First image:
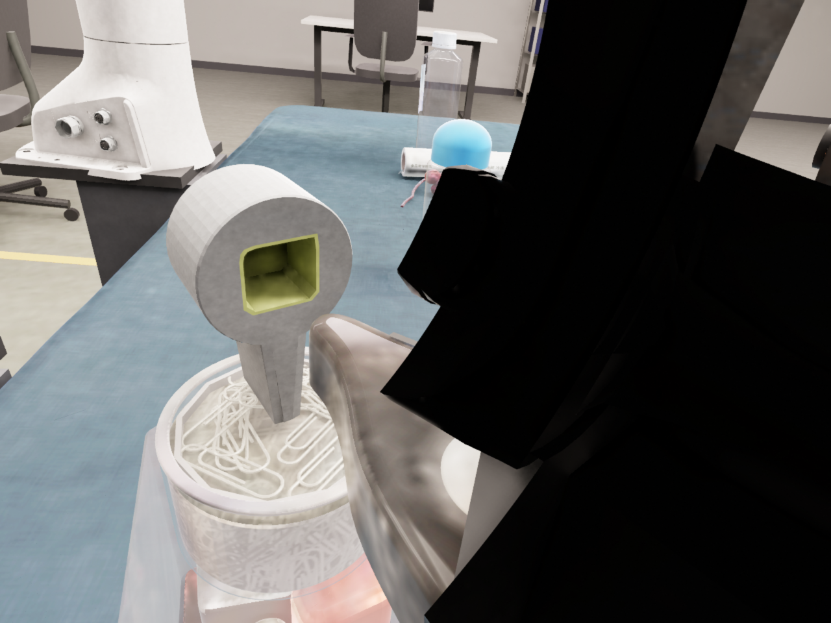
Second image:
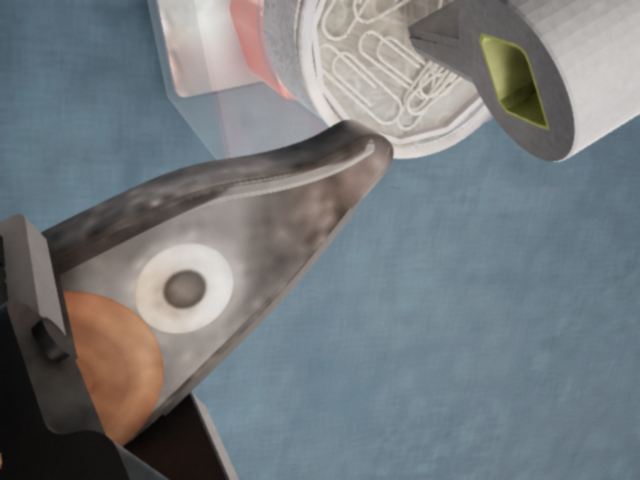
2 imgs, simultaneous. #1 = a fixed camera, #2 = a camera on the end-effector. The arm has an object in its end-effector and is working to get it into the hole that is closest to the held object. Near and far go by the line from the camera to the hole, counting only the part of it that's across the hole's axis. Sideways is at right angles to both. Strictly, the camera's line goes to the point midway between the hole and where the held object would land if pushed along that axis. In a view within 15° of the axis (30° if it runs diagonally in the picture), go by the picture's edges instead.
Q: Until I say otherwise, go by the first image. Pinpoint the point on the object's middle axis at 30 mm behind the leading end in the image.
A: [437, 444]

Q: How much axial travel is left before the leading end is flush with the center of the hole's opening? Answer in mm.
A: 29 mm

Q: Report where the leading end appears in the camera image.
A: [320, 343]

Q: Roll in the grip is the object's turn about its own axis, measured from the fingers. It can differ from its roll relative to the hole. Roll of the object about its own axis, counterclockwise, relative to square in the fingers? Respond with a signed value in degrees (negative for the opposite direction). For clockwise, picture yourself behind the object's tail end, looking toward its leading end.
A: 0

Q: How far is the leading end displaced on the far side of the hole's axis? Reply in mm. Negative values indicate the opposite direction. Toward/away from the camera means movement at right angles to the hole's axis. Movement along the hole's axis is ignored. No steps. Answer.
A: -4

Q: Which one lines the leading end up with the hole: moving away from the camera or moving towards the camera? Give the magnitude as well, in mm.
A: Away, 4 mm

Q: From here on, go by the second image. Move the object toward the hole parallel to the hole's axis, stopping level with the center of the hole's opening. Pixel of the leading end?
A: [509, 57]

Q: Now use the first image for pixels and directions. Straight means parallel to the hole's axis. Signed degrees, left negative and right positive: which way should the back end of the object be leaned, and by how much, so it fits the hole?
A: -5°

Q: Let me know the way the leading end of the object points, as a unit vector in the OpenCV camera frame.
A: [-0.65, -0.42, 0.63]

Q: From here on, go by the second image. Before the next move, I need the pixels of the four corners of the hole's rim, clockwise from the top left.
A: [479, 35], [524, 50], [547, 128], [502, 107]

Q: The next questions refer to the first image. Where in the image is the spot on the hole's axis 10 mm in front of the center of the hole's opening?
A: [302, 296]

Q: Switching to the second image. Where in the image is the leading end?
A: [378, 135]

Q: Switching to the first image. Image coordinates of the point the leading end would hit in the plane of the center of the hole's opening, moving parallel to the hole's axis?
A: [256, 273]

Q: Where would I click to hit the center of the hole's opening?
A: [281, 275]

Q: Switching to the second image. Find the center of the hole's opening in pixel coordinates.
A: [512, 81]

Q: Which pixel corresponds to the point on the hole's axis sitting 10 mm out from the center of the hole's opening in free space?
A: [468, 107]

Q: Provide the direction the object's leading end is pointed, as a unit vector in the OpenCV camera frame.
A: [0.80, -0.59, 0.10]

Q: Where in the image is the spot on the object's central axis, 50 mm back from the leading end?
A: [149, 300]

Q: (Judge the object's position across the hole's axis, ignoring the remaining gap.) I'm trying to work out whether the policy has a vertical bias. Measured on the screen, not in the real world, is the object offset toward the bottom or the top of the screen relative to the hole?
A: Top

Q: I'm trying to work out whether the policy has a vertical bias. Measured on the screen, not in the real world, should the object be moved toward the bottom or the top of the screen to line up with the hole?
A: Bottom
